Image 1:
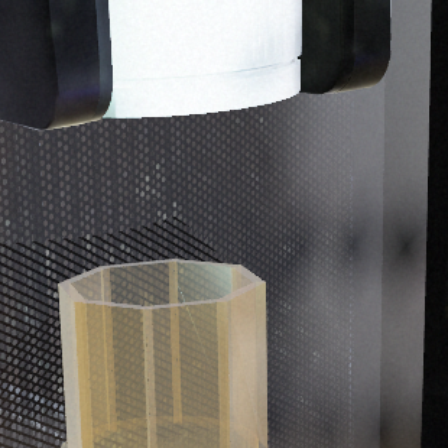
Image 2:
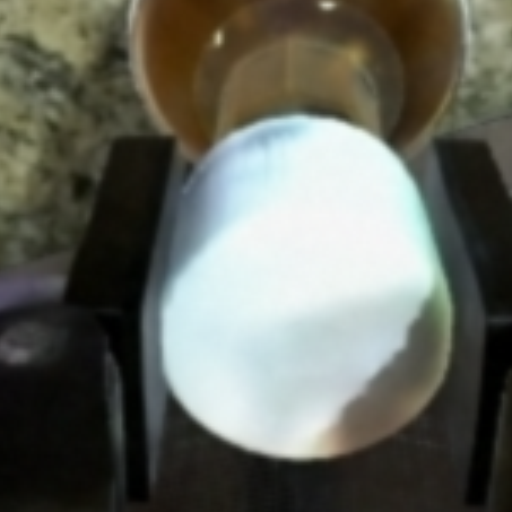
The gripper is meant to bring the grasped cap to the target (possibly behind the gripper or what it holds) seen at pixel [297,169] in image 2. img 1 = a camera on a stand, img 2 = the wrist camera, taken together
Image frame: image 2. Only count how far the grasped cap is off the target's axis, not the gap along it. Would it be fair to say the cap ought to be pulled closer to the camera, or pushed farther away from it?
pushed
